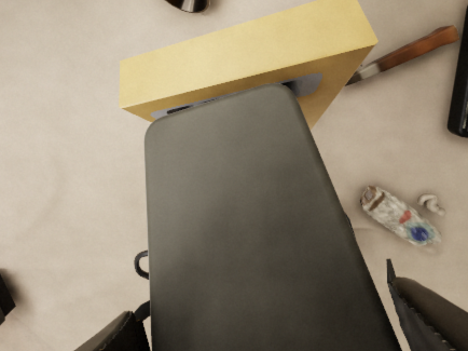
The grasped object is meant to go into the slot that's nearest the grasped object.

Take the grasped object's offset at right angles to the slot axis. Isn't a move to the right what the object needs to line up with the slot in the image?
Yes
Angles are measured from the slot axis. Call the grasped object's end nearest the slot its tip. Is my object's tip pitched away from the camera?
Yes.
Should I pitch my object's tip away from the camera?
No.
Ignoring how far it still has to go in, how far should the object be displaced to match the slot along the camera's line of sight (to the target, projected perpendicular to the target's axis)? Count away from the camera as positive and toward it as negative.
+16.9 mm
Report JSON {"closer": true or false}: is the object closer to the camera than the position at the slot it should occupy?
{"closer": true}
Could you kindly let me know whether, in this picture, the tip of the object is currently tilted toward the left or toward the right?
The tip is tilted toward the left.
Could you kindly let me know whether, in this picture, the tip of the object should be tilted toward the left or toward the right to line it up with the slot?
The tip should be tilted toward the right.
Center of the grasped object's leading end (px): (214, 105)
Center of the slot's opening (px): (232, 103)
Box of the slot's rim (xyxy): [163, 78, 304, 121]
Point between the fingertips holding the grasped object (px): (253, 322)
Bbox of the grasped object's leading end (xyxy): [152, 80, 278, 126]
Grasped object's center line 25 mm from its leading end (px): (228, 175)
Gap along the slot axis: 6.2 mm
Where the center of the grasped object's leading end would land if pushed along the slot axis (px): (211, 90)
